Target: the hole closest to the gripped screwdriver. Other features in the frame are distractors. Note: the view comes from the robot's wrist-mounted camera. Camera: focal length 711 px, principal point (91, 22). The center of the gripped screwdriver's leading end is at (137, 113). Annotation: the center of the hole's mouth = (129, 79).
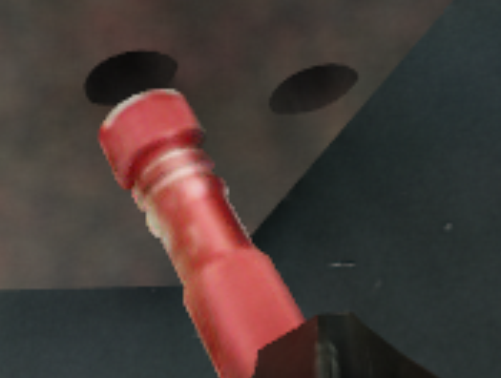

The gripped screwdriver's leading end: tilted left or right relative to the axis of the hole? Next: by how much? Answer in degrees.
left, 13.3 degrees

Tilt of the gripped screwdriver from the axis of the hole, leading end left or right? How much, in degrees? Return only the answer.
left, 13.3 degrees

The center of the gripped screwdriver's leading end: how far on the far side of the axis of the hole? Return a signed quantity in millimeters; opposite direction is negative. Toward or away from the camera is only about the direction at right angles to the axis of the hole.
0

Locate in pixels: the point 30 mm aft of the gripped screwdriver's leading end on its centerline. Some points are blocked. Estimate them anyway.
(224, 278)

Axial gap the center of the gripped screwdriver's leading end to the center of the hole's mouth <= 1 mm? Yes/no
no

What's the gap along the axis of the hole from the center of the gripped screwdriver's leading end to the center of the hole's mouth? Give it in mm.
8 mm

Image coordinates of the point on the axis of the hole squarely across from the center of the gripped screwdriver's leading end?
(137, 114)

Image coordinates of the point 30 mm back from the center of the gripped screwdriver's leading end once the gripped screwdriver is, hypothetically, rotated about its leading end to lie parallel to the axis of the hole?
(176, 292)

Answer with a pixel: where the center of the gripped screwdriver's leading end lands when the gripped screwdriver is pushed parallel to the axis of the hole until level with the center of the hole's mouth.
(130, 78)
